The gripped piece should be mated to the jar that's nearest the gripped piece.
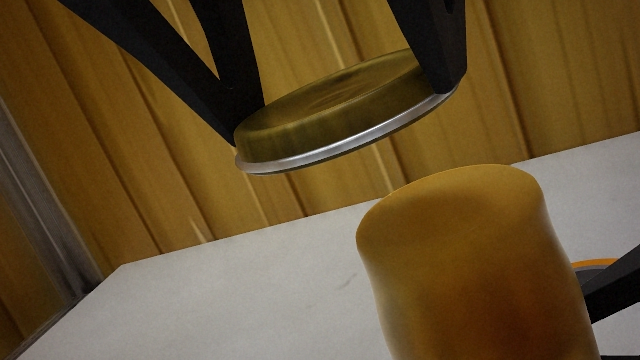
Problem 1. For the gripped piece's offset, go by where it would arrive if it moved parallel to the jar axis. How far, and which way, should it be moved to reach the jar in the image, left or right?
15.5 mm right

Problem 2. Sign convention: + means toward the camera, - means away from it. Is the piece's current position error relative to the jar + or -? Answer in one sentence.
The error is +.

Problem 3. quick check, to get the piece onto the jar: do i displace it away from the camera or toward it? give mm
away from the camera, 8.6 mm

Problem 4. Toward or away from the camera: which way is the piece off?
Toward the camera
